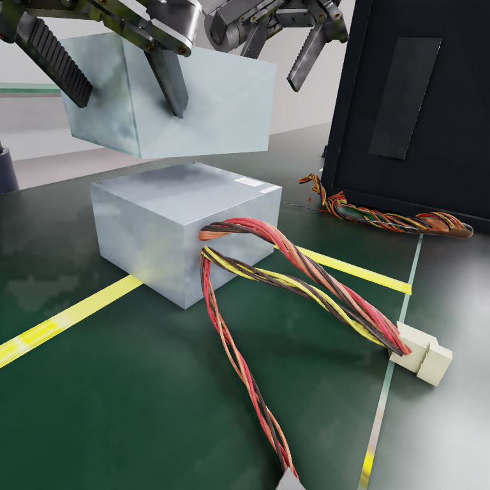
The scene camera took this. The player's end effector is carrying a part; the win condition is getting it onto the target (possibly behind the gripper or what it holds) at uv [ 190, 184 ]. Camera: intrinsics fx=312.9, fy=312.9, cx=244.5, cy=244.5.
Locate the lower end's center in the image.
(171, 143)

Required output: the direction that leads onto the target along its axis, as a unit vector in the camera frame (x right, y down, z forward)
[-0.08, 0.88, 0.47]

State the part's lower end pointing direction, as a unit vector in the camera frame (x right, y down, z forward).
[-0.08, 0.91, 0.41]

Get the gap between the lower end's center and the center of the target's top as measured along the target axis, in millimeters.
35.8

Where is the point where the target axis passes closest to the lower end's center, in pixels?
(190, 151)

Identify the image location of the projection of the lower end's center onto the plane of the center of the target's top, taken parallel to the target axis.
(172, 175)

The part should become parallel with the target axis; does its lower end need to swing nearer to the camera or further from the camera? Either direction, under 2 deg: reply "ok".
further

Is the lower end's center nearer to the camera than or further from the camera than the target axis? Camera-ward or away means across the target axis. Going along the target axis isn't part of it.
further

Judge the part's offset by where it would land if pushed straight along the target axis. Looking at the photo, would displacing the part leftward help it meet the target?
No

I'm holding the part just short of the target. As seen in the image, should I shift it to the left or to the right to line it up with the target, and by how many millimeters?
To the right, 19.6 mm

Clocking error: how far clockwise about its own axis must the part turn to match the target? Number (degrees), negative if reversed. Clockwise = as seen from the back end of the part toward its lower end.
-6
